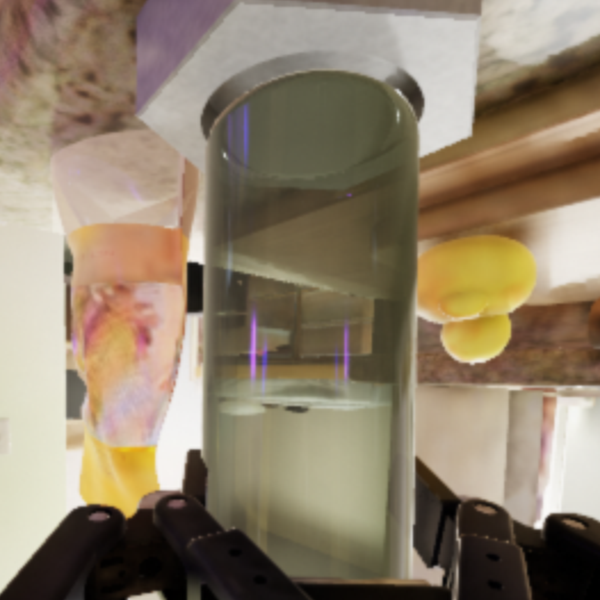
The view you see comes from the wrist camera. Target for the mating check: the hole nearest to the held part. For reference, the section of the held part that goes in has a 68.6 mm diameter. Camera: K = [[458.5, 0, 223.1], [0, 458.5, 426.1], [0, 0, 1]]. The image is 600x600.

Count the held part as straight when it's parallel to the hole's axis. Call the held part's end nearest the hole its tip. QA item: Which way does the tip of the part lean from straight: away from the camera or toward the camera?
The tip leans 5° away from the camera.
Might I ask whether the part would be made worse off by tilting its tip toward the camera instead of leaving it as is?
No
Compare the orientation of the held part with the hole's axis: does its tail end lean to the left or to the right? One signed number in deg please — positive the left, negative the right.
-1
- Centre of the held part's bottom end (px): (308, 135)
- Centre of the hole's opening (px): (307, 127)
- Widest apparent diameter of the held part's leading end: 193 px
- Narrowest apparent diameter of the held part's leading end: 117 px
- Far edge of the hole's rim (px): (306, 174)
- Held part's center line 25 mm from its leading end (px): (306, 211)
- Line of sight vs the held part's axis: 58°
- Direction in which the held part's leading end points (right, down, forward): [0.01, -1.00, -0.01]
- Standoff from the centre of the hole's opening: 2.7 mm
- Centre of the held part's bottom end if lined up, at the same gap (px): (307, 135)
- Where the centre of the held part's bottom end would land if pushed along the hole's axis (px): (308, 127)
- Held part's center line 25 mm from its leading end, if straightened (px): (305, 213)
